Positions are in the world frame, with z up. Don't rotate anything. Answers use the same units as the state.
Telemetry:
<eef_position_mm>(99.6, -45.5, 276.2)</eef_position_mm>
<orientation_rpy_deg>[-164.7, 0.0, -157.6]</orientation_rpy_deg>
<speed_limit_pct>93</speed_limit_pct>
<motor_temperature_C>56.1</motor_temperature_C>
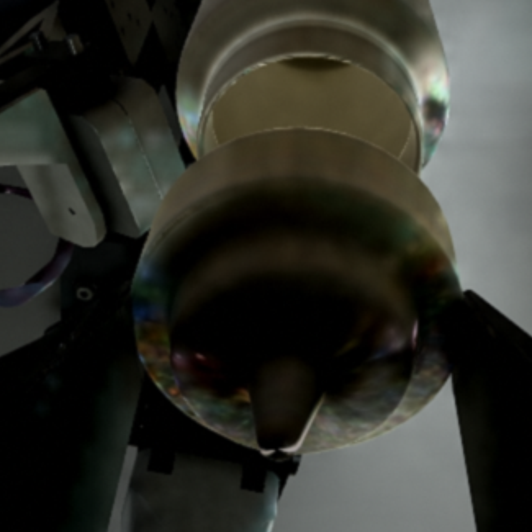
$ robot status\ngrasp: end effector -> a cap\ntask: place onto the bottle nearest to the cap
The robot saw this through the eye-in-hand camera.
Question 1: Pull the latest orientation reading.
[-164.7, 0.0, -157.6]

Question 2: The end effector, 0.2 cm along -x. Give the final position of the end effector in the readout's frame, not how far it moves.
(97.6, -45.5, 276.2)
